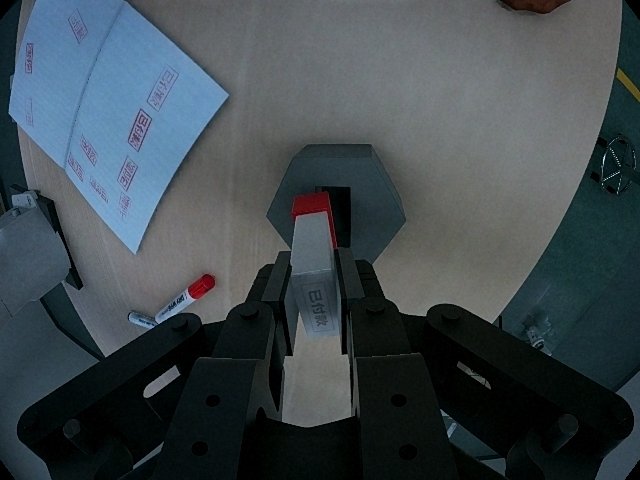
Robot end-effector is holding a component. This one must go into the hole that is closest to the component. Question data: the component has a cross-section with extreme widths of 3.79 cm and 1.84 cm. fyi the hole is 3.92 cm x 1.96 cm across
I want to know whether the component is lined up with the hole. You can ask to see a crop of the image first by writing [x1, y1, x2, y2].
[240, 140, 430, 330]
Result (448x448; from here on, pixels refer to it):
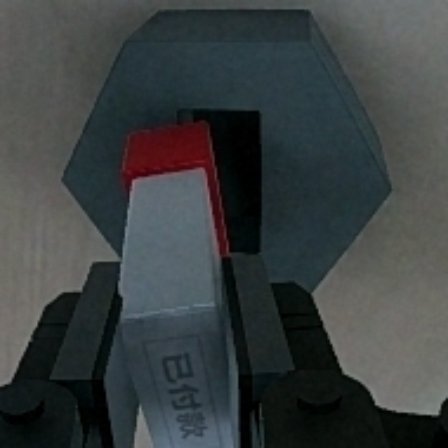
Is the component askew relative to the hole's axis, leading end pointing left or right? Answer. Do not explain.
Left
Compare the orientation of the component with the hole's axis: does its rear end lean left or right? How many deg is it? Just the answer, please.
Right, 10°
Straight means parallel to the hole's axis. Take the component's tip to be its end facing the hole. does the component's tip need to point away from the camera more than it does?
no
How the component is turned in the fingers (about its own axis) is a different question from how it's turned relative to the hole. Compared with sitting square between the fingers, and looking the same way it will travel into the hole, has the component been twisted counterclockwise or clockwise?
counterclockwise
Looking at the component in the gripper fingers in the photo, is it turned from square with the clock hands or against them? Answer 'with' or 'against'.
against
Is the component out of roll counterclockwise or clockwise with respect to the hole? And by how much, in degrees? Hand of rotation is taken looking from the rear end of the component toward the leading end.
Counterclockwise, 7°
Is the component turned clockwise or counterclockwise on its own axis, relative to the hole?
Counterclockwise
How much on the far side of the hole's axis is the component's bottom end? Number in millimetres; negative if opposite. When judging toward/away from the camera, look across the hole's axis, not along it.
3.9
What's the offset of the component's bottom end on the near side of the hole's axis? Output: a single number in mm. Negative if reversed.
-3.9
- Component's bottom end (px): (181, 198)
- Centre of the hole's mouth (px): (220, 184)
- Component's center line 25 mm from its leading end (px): (182, 254)
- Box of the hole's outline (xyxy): [176, 109, 260, 254]
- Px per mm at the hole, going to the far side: 3.6
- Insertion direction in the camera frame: [0.17, -0.51, 0.84]
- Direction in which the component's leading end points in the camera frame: [-0.02, -0.51, 0.86]
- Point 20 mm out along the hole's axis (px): (209, 225)
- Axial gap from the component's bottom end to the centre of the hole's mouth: 5.8 mm
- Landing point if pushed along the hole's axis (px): (185, 187)
